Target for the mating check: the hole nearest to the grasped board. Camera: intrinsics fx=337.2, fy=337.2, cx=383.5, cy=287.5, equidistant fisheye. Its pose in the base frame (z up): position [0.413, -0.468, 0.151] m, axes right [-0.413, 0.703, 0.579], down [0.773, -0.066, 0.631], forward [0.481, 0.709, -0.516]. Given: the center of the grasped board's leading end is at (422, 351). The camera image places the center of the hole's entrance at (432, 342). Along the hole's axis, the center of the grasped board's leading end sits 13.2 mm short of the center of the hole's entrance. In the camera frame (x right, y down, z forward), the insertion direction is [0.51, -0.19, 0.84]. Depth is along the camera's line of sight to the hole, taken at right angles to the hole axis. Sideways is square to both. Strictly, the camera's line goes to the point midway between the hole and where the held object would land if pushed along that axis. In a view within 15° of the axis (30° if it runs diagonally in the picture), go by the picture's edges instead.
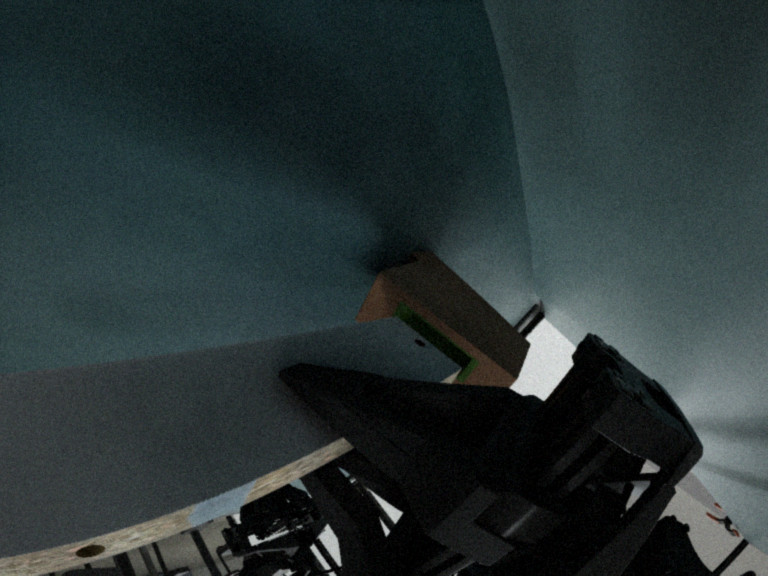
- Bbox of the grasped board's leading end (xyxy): [386, 316, 462, 387]
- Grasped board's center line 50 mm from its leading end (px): (372, 370)
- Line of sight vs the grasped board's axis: 31 degrees
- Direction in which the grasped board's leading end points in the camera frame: [0.58, -0.03, 0.82]
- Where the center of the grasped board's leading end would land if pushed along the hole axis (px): (430, 344)

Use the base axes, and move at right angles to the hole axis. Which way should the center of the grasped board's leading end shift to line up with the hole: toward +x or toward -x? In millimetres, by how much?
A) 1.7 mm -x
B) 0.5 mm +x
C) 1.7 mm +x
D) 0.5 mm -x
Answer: A

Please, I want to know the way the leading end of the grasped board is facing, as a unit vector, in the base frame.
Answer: [0.13, 0.99, -0.11]

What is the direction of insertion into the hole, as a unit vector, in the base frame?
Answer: [0.05, 0.97, -0.25]

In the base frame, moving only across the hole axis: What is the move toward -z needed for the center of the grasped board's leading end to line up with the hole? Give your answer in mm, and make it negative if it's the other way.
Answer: +0.1

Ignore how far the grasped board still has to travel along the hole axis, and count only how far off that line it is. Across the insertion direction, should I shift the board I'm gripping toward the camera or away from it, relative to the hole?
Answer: I should shift it toward the camera.

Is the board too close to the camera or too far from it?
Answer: Too far

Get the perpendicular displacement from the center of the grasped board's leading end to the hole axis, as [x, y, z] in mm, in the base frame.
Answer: [-1.7, 0.1, -0.1]

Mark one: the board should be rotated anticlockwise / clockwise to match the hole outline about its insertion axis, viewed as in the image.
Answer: clockwise

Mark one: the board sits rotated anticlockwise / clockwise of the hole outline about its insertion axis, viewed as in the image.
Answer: anticlockwise
